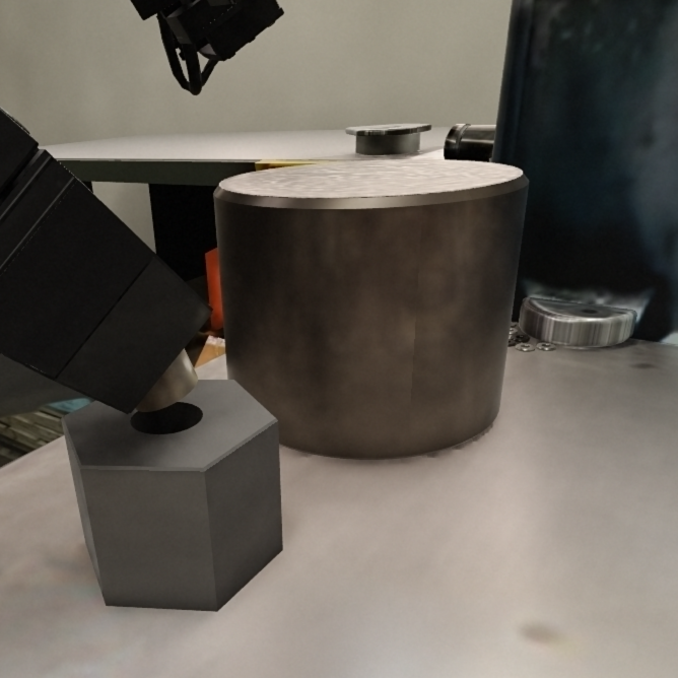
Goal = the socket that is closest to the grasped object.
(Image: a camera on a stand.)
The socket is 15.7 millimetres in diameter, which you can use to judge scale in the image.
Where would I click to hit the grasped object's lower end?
(165,390)

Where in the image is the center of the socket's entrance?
(166,417)

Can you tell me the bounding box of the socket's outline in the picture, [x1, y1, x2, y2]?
[130, 401, 202, 434]

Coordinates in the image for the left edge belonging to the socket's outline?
(130,421)

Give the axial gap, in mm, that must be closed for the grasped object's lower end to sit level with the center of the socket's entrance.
6.2 mm

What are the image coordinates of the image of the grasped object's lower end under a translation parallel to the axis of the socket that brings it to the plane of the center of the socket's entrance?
(168,416)
